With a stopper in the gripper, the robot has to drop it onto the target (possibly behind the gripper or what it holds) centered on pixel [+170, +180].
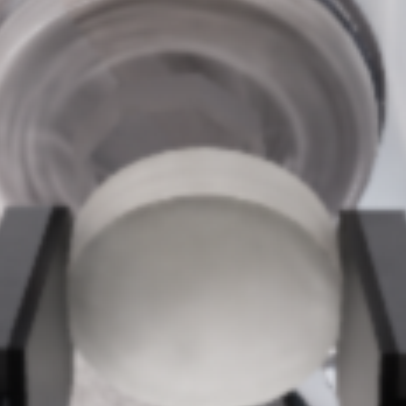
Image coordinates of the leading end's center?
(204, 261)
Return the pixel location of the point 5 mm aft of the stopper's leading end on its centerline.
(203, 290)
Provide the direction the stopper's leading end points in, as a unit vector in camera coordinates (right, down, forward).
[0.03, -0.48, 0.88]
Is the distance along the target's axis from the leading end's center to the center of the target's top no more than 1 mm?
no
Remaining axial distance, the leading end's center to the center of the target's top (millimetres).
18 mm
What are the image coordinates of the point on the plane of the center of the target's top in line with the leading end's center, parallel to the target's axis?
(203, 164)
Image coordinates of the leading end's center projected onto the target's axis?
(168, 277)
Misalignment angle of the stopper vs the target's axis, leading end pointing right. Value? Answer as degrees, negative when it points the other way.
0
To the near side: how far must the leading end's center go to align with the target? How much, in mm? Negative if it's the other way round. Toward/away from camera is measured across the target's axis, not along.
-2
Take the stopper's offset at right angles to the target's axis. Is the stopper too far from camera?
No
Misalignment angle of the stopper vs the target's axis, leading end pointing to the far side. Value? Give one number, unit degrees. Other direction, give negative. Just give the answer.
1
